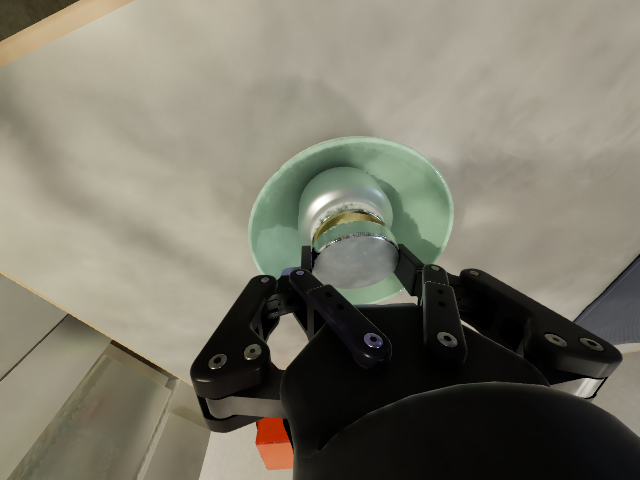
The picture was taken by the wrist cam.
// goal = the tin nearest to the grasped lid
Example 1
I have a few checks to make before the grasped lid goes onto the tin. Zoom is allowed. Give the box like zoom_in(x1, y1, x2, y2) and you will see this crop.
zoom_in(250, 170, 410, 330)
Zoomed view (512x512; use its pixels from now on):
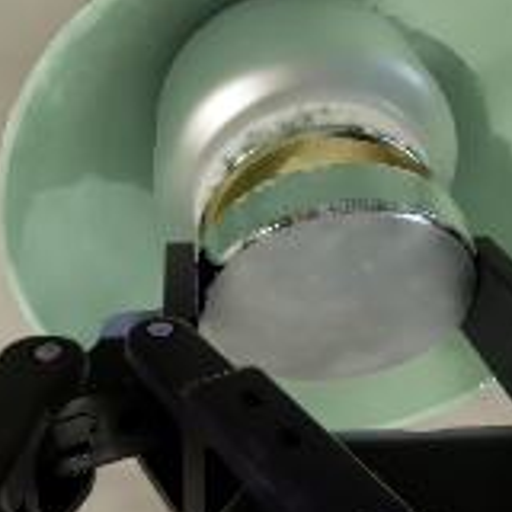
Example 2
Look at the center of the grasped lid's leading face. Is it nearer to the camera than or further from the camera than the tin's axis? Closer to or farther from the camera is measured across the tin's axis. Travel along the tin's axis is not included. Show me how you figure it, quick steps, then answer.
Leading end at (330, 262), tin at (321, 233)
Gap along the axis ≈ 5.5 mm
Pushed straight on, it lands at (325, 248)
Its miss has a component of 15.8 px further from the camera
Scale that way ≈ 3.23 px/mm
Offset = 15.8 / 3.23 = 4.9 mm
Final answer: further
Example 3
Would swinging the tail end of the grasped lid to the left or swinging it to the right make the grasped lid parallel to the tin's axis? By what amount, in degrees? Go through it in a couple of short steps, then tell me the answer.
Leading end at (330, 262)
10 mm back along its center line: (337, 296)
If it were straight, that would be at (338, 290)
The difference has a component of 2.9 px to the left
At about 4.45 px/mm, that's 2.9 / 4.45 = 0.7 mm
Its tail end leans asin(0.7 / 10) = 4° that way, so its leading end points to the right
Final answer: right, 4 deg
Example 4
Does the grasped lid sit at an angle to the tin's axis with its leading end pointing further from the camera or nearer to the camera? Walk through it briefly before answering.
If it were straight, the grasped lid would be seen about 41° from end-on
It's seen about 50° from end-on
Its tail end leans 50 - 41 = 9° further from the camera, so its leading end points nearer to the camera
Final answer: nearer
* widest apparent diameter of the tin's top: 247 px
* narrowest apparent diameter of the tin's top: 193 px
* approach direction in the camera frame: [-0.06, -0.58, 0.81]
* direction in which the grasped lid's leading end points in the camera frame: [-0.05, -0.72, 0.70]
